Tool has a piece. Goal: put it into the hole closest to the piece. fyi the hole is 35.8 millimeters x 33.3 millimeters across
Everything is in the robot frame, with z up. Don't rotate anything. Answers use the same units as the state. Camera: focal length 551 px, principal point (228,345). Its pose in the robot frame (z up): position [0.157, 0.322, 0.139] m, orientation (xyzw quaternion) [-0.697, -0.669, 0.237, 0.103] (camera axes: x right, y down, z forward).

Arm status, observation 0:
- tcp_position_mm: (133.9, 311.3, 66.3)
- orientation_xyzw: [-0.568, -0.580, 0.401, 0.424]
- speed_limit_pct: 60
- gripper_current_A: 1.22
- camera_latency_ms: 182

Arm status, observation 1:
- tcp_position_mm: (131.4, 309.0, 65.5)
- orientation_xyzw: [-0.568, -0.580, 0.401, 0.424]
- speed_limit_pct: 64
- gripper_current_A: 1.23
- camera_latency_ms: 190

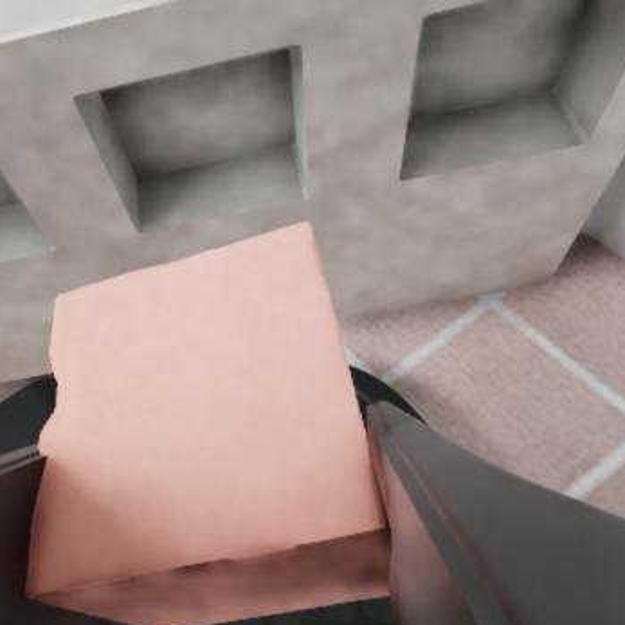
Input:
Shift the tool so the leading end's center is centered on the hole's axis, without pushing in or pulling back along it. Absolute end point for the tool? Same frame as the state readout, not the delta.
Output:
(131.2, 310.9, 65.0)
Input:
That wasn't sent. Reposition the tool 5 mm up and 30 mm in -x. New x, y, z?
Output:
(101.4, 309.0, 70.5)
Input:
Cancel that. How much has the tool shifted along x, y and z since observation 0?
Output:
(-2.5, -2.3, -0.8)
